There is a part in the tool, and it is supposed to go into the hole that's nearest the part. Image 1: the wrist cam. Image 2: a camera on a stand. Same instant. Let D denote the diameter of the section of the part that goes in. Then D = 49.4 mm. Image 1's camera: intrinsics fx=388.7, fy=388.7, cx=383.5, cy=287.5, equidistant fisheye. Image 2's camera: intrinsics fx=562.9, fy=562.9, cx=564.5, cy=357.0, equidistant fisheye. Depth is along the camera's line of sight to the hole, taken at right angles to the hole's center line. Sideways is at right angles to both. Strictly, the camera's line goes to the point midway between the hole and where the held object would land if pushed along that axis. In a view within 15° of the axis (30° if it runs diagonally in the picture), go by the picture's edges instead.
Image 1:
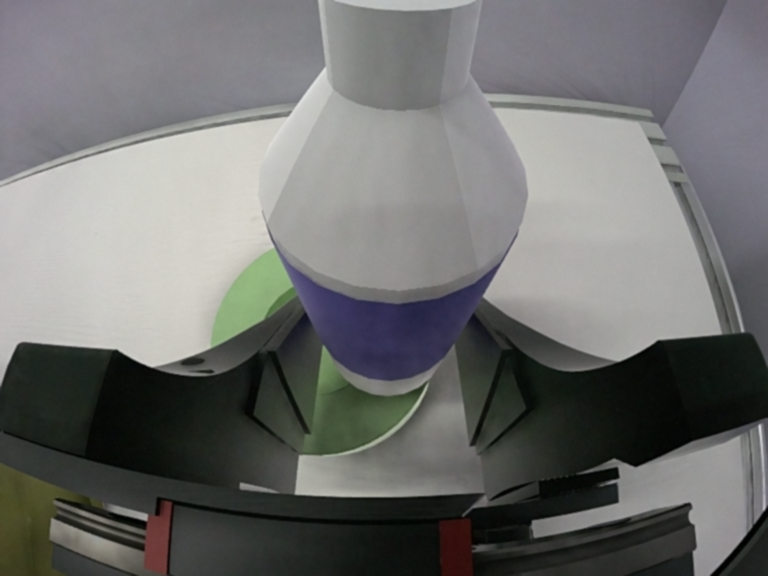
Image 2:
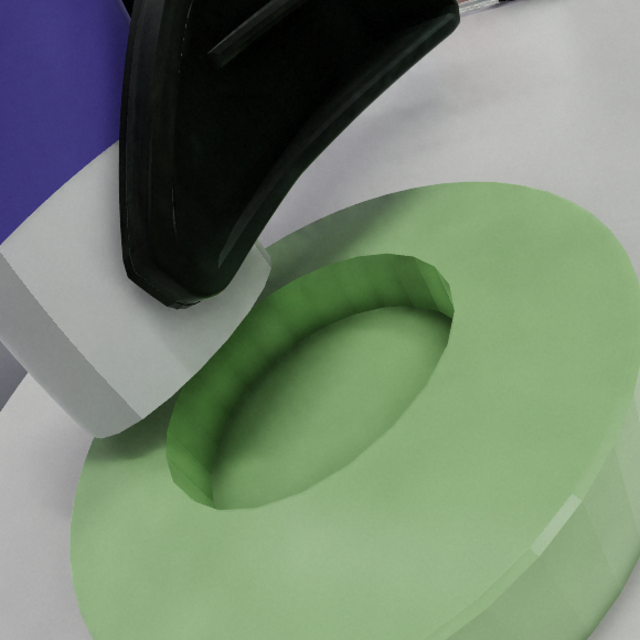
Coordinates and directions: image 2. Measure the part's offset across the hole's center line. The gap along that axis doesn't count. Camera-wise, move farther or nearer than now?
Nearer

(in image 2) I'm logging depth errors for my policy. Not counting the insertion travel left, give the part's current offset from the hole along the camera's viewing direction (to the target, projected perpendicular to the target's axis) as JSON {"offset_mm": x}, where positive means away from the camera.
{"offset_mm": 29}

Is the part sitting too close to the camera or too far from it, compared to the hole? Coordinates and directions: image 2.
Too far

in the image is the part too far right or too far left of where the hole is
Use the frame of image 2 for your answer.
too far left

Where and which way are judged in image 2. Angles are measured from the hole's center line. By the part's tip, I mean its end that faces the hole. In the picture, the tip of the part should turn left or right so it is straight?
left

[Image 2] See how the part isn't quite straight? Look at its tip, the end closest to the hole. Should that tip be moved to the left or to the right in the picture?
Left

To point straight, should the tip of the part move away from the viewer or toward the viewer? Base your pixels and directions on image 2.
away

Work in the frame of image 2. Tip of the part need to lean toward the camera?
No
